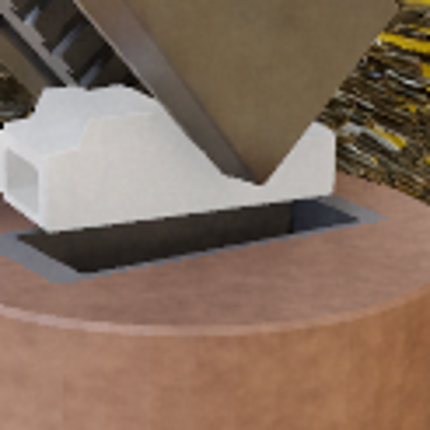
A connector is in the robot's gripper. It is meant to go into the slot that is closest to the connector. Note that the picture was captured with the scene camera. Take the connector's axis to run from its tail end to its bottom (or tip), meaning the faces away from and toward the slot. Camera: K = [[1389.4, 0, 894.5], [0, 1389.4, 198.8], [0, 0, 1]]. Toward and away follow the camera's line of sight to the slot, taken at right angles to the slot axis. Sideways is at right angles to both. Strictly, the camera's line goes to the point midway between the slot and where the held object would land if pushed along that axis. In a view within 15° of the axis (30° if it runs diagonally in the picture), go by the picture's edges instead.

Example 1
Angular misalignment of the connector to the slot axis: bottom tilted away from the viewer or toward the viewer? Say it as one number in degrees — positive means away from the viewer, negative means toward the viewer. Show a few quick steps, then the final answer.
If it were straight, the connector would be seen about 71° from end-on
It's seen about 71° from end-on
Its tail end leans 71 - 71 = 0°
Answer: 0

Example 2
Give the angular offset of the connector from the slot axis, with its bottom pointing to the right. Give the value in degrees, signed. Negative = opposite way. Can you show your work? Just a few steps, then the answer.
Bottom at [177, 197]
10 mm back along its center line: [178, 96]
If it were straight, that would be at [180, 96]
The difference has a component of 2.1 px to the left
At about 12.02 px/mm, that's 2.1 / 12.02 = 0.2 mm
Its tail end leans asin(0.2 / 10) = 1° that way, so its bottom points to the right
Answer: 1

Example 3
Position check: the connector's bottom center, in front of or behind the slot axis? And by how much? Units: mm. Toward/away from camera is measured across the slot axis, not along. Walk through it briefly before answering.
Bottom at [177, 197], slot at [199, 227]
Gap along the axis ≈ 0.6 mm
Pushed straight in, it lands at [176, 203]
Its miss has a component of 23.8 px away from the viewer
Scale that way ≈ 3.53 px/mm
Offset = 23.8 / 3.53 = 6.7 mm
Answer: 6.7 mm behind

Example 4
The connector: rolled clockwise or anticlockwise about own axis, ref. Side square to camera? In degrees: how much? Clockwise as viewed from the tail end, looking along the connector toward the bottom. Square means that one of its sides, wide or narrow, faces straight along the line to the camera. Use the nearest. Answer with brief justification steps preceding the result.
Across its bottom, its midline runs from [22, 217] to [309, 181]
Square to the camera, that would run from [12, 196] to [327, 199]
So it's rolled about 25° anticlockwise
Answer: 25° anticlockwise

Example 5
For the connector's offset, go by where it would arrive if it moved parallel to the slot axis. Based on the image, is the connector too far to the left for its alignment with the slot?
Yes

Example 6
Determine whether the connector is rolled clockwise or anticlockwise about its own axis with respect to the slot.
Clockwise

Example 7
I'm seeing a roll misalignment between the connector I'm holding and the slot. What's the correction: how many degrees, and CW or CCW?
7° CCW

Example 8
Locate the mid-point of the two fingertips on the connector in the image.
[219, 44]
